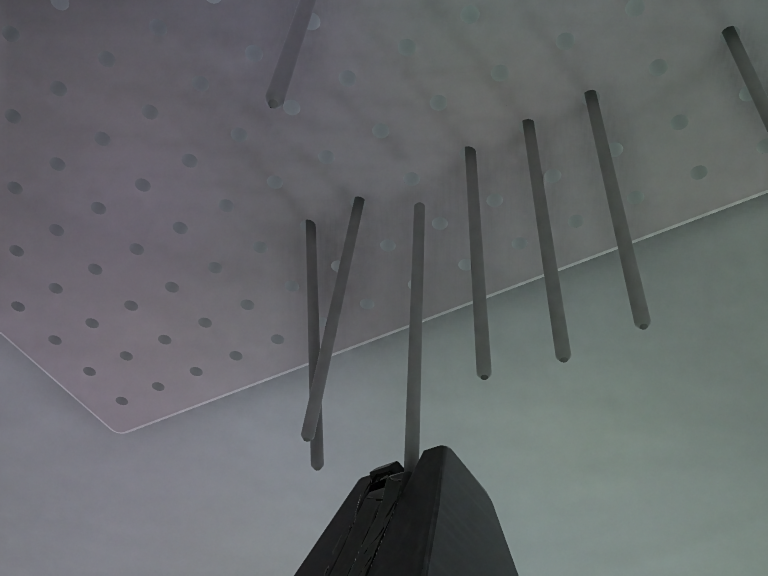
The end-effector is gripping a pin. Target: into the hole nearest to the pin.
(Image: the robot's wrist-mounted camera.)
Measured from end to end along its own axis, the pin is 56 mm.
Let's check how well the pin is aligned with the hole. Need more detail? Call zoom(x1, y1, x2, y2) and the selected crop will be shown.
zoom(320, 130, 560, 370)
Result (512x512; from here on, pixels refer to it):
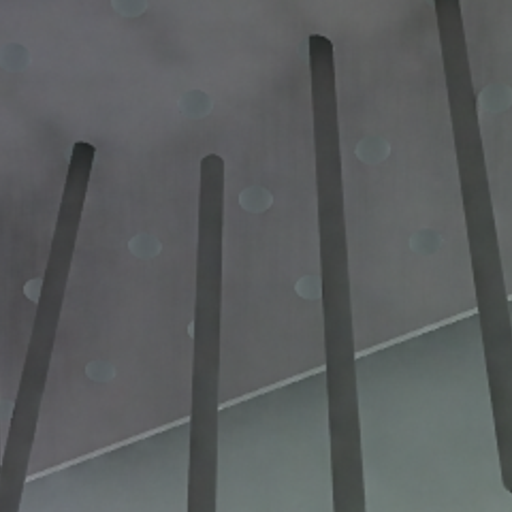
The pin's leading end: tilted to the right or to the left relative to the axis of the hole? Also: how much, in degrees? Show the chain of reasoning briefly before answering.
Leading end at (212, 158)
30 mm back along its center line: (202, 476)
If it were straight, that would be at (192, 458)
The difference has a component of 11.7 px to the right
At about 17.02 px/mm, that's 11.7 / 17.02 = 0.7 mm
Its rear end leans asin(0.7 / 30) = 1° that way, so its leading end points to the left
So: Left, 1 degree
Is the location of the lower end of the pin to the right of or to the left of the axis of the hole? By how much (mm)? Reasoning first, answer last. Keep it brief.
Leading end at (212, 158), hole at (195, 104)
Gap along the axis ≈ 6.8 mm
Pushed straight in, it lands at (216, 104)
Its miss has a component of 20.8 px to the right
Scale that way ≈ 13.56 px/mm
Offset = 20.8 / 13.56 = 1.5 mm
So: Right, 1.5 mm
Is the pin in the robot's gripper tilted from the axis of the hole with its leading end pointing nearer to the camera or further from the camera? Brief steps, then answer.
Leading end at (212, 158)
30 mm back along its center line: (202, 476)
If it were straight, that would be at (192, 458)
The difference has a component of 17.4 px further from the camera
At about 11.96 px/mm, that's 17.4 / 11.96 = 1.5 mm
Its rear end leans asin(1.5 / 30) = 3° that way, so its leading end points nearer to the camera
So: Nearer
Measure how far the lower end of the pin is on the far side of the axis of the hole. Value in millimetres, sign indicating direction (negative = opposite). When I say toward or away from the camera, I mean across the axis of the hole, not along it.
-0.1
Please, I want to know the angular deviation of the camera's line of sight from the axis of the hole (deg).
34 degrees
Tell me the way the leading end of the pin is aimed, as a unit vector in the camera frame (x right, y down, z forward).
[0.05, -0.70, 0.72]
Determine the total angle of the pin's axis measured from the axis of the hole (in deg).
3 degrees
